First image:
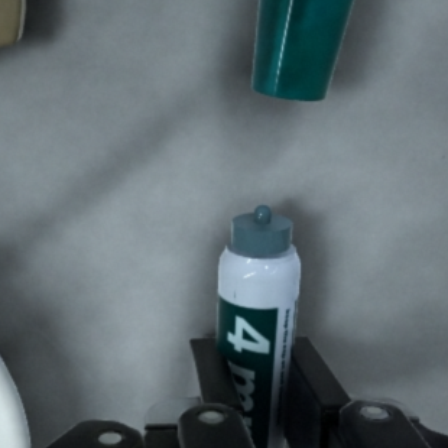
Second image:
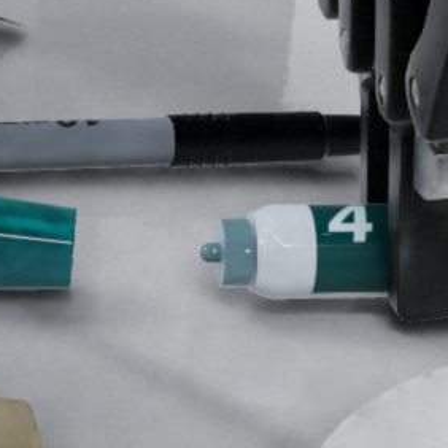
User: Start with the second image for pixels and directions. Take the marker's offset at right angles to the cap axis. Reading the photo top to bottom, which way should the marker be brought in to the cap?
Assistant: Toward the bottom
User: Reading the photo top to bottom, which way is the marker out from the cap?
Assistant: Toward the top
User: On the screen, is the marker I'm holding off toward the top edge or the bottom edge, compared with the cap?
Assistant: top
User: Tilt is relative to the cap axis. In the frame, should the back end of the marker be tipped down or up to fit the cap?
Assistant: down
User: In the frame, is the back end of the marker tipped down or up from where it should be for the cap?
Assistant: up
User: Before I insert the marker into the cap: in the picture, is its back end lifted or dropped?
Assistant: Lifted
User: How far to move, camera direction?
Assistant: 2 mm away from the camera.
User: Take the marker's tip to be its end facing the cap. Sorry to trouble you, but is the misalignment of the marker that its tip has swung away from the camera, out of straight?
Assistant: No
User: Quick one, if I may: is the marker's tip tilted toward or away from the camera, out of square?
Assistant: Toward
